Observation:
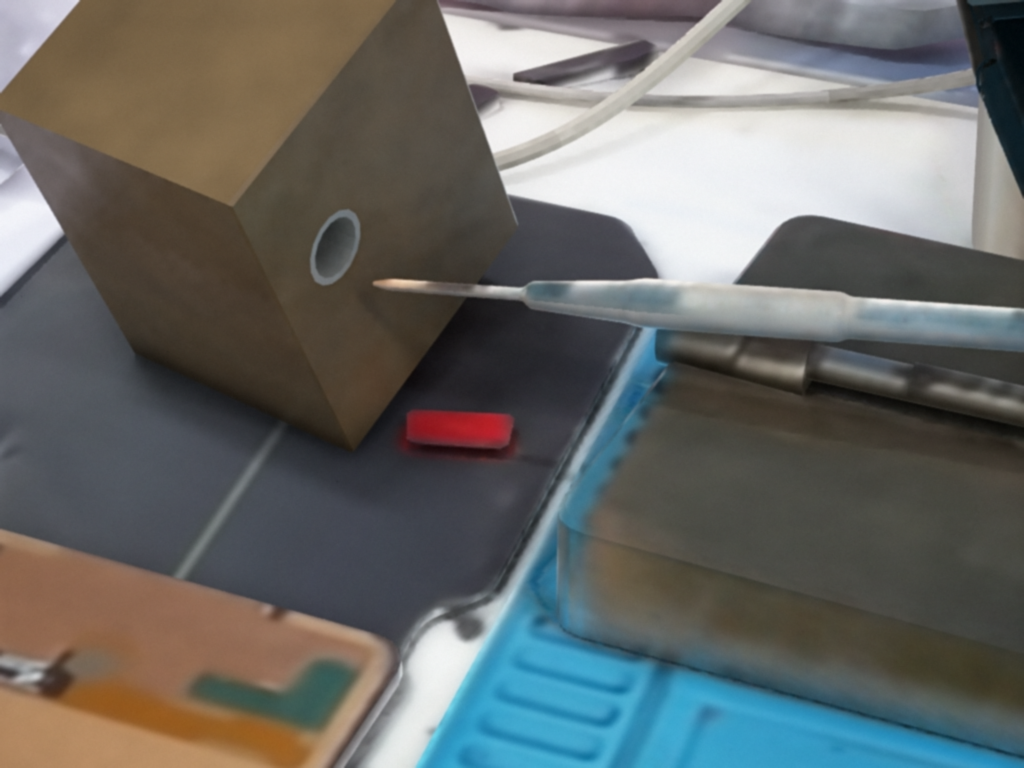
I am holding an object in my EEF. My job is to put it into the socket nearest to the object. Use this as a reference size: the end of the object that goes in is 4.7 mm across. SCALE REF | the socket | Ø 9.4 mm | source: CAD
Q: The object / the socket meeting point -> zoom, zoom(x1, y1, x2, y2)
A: zoom(260, 110, 560, 410)
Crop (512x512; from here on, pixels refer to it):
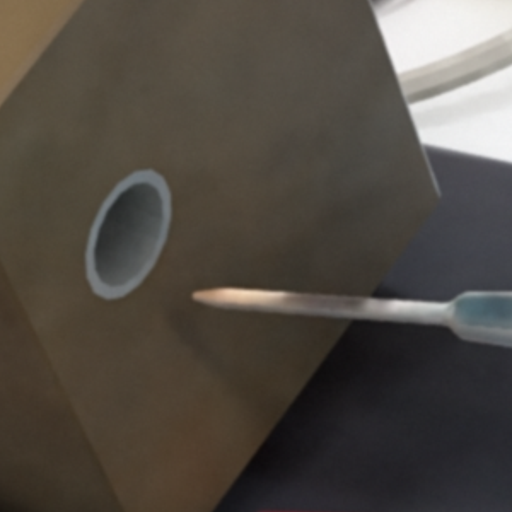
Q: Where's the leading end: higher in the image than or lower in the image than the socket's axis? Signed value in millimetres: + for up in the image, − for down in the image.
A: -2.8
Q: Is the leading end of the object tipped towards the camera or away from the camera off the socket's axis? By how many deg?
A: 8.8 deg towards
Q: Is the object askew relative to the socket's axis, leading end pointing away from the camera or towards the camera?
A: Towards
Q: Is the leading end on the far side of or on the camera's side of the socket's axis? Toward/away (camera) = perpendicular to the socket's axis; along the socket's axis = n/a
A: Far side
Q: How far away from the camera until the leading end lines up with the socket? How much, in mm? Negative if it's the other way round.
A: -7.2
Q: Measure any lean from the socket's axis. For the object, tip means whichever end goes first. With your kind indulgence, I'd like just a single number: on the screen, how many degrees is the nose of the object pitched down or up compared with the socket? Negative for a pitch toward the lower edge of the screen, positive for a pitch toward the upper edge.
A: -17.5°
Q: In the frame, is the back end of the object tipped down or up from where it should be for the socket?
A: up
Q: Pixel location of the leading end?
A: (193,296)
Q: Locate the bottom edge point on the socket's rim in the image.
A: (107,286)
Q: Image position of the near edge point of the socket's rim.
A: (101,222)
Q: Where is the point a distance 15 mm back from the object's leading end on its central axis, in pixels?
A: (355,307)
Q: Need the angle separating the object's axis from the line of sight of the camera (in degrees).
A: 68.6
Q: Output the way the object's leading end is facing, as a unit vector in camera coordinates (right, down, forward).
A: [-0.95, -0.08, 0.31]
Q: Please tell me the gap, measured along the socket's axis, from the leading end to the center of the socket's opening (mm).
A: 4.0
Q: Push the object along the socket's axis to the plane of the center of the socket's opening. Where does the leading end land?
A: (157,281)
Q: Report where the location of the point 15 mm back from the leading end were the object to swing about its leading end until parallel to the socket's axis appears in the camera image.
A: (331,354)
